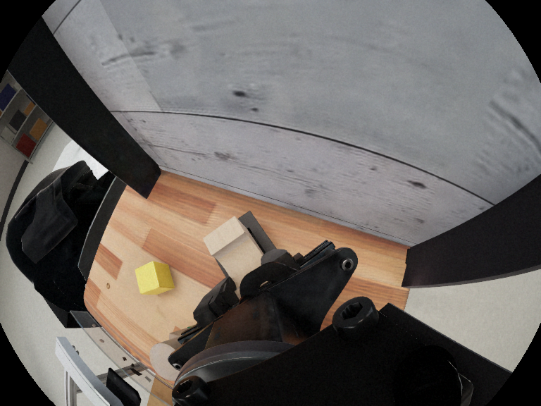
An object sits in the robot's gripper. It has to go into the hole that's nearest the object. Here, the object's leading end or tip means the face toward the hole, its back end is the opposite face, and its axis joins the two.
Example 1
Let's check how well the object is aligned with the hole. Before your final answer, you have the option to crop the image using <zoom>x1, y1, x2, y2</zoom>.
<zoom>200, 180, 360, 340</zoom>
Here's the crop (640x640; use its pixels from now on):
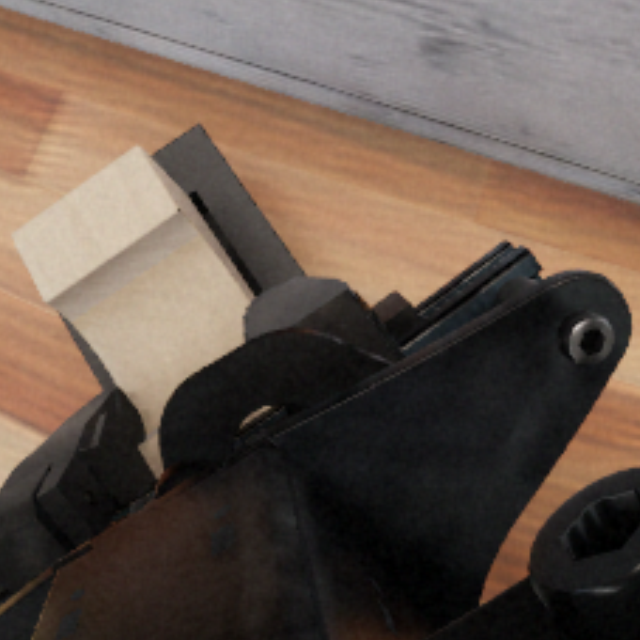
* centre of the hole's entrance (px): (211, 356)
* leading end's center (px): (204, 352)
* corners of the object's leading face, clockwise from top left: (77, 271), (187, 194), (353, 438), (226, 521)
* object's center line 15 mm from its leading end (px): (180, 341)
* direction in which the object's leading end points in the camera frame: [0.20, 0.42, 0.88]
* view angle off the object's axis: 18°
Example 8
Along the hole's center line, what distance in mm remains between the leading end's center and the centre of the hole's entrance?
Unclear from nearly end-on: roughly 0 to 14 mm. A look from the side would settle it.
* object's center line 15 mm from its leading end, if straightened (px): (188, 345)
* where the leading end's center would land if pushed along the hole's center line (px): (211, 355)
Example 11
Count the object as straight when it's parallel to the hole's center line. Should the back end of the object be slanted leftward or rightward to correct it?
It should be slanted rightward.
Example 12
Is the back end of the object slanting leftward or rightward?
It slants leftward.
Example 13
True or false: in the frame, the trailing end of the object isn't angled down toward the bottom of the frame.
True
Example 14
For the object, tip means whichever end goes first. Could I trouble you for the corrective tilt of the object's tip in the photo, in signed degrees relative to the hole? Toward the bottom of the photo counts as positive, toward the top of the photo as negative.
-3°
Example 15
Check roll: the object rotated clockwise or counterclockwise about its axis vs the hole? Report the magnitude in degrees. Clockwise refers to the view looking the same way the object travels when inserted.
0°
